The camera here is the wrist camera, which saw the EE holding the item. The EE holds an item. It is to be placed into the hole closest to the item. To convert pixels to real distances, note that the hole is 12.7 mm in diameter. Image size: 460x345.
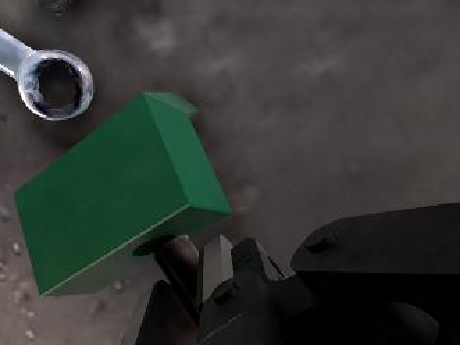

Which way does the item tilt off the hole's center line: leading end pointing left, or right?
left
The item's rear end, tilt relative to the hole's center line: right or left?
right
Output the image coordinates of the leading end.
[170, 246]
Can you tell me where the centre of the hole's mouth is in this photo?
[154, 245]
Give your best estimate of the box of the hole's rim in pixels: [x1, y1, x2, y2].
[132, 234, 176, 255]
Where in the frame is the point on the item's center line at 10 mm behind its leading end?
[191, 277]
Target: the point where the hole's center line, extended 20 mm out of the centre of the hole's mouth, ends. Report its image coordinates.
[181, 317]
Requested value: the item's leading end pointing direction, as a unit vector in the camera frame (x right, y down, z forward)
[-0.53, -0.73, 0.43]
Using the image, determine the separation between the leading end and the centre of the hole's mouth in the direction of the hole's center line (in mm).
1.9 mm
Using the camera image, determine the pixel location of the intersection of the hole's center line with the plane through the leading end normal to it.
[156, 252]
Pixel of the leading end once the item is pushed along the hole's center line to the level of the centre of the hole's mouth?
[167, 240]
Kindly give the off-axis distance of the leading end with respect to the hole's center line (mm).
3.9 mm
